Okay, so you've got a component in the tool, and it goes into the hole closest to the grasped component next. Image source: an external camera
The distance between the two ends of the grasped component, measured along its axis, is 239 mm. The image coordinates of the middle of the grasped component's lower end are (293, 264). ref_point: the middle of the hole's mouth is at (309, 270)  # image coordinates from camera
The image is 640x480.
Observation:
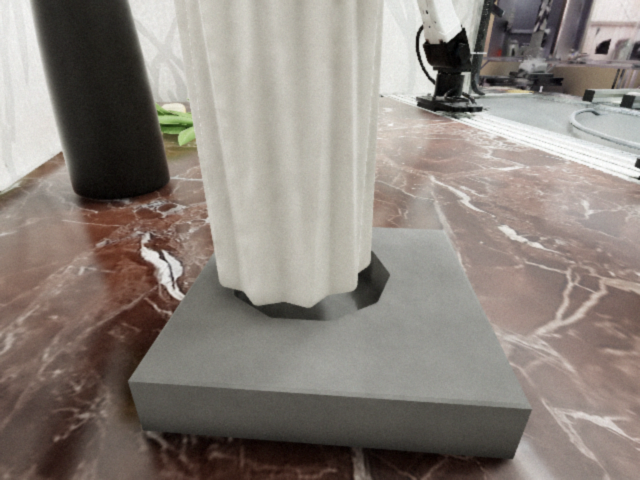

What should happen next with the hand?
Shift the component 8.6 mm right. Then guide it straight in.
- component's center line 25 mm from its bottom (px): (292, 223)
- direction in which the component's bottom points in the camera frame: [0.01, 0.88, 0.47]
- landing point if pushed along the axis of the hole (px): (294, 271)
